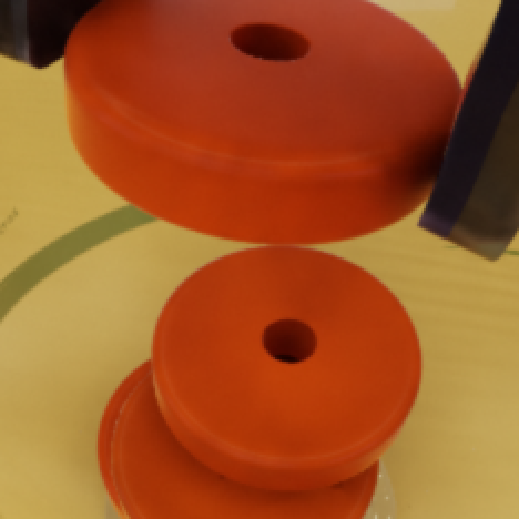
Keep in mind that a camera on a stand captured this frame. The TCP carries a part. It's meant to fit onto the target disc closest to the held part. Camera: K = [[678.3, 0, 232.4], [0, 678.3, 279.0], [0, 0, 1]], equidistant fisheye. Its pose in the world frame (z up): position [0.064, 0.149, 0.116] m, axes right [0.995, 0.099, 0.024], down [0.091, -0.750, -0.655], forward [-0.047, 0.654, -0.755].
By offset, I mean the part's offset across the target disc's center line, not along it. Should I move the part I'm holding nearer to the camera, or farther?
I should move it nearer.
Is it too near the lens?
No
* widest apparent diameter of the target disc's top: 273 px
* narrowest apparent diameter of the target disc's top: 221 px
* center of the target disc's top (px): [289, 339]
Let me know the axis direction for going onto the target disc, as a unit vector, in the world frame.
[0.00, 0.00, -1.00]
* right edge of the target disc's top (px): [424, 353]
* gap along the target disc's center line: 34.7 mm
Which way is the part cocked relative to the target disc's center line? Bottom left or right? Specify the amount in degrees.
left, 4 deg
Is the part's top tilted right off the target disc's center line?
yes
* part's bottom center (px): [258, 121]
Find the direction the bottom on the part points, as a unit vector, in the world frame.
[-0.07, -0.04, -1.00]
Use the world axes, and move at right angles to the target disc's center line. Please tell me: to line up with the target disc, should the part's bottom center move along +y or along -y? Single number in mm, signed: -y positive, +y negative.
1.1
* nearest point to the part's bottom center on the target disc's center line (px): [319, 132]
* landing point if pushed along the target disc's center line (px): [245, 329]
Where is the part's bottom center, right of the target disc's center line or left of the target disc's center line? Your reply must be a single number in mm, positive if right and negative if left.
-6.2
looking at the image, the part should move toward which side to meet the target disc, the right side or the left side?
the right side
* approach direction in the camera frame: [-0.02, 0.66, 0.76]
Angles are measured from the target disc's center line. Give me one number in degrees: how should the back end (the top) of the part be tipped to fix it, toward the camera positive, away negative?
+2°
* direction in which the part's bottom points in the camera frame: [-0.10, 0.67, 0.73]
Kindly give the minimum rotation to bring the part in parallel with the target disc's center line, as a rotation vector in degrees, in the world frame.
[2, -4, 0]
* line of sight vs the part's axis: 57 deg
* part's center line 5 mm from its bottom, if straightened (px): [260, 79]
